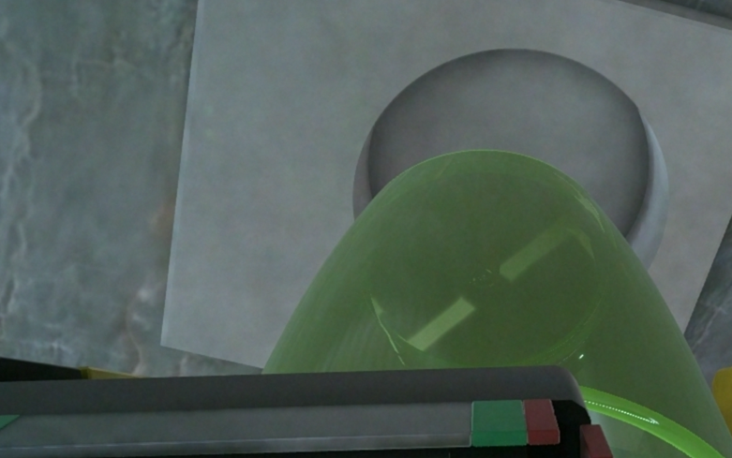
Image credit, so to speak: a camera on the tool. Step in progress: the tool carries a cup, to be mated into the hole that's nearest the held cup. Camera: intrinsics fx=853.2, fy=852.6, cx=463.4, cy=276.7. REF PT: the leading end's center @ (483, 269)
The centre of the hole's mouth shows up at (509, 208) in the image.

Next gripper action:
Tilt the cup's rear end 8° toward the camera, pivoting on its leading end. Move the cup 6.4 mm right and 11.6 mm toward the camera. Then guide it straight in.
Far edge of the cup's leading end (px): (485, 372)
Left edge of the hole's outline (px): (353, 211)
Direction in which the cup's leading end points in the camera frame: [0.02, -0.54, 0.84]
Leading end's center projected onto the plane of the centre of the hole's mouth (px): (483, 254)
